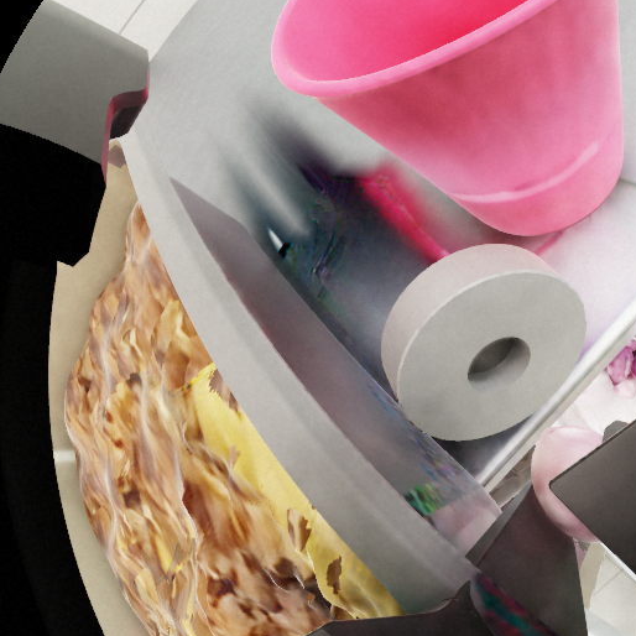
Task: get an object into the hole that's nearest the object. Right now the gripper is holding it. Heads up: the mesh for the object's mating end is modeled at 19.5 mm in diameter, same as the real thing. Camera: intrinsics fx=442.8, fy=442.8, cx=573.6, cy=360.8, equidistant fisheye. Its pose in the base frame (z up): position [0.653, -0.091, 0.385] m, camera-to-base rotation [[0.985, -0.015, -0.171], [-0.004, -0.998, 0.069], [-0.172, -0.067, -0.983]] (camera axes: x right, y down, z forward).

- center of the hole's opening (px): (499, 366)
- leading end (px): (547, 431)
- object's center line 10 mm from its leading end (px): (566, 457)
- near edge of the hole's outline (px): (485, 346)
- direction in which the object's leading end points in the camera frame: [-0.50, -0.55, 0.67]
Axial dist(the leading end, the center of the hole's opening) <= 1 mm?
no
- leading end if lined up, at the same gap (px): (548, 430)
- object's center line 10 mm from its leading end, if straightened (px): (568, 458)
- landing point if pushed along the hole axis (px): (499, 367)
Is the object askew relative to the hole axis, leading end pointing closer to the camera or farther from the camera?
farther
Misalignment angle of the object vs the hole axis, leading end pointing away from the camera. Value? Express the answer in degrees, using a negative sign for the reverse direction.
7
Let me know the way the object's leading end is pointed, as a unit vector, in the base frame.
[-0.60, 0.59, -0.54]
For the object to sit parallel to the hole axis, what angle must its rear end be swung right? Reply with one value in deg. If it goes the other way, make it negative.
2
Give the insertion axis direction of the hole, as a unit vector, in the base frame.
[-0.64, 0.64, -0.43]
